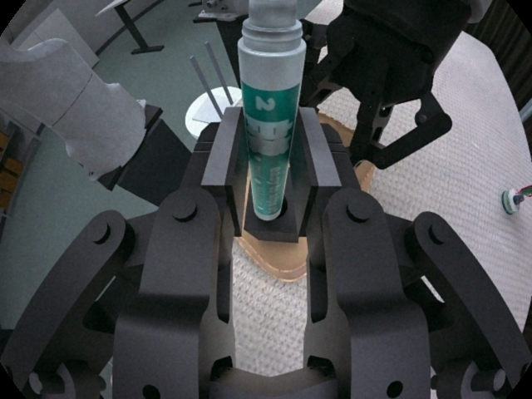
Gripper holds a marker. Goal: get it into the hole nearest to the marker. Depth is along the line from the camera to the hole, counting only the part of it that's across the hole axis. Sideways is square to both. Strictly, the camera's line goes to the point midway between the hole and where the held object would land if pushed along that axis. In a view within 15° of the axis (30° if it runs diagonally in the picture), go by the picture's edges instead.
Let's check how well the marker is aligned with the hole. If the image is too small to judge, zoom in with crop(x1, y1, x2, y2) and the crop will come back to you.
crop(210, 140, 310, 240)
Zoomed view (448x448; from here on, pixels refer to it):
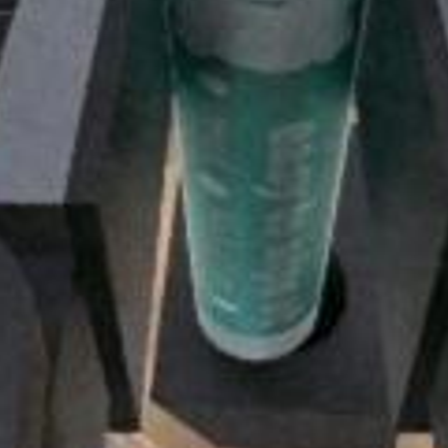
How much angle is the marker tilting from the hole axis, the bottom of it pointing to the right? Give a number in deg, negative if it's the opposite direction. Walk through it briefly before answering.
Bottom at (257, 304)
50 mm back along its center line: (263, 103)
If it were straight, that would be at (178, 152)
The difference has a component of 98.4 px to the right
At about 11.06 px/mm, that's 98.4 / 11.06 = 8.9 mm
Its top leans asin(8.9 / 50) = 10° that way, so its bottom points to the left
Answer: -10
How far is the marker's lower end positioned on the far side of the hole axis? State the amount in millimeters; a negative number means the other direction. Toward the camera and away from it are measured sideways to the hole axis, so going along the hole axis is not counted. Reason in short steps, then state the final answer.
Bottom at (257, 304), hole at (285, 292)
Gap along the axis ≈ 4.9 mm
Pushed straight in, it lands at (262, 313)
Its miss has a component of 9.6 px nearer to the camera
Scale that way ≈ 6.64 px/mm
Offset = 9.6 / 6.64 = 1.4 mm
Answer: -1.4
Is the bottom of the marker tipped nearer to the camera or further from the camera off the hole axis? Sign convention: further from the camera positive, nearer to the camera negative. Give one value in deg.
-2
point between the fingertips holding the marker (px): (266, 5)
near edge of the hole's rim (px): (310, 348)
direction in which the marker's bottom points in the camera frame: [0.00, 0.41, 0.91]
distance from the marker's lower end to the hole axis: 4.5 mm
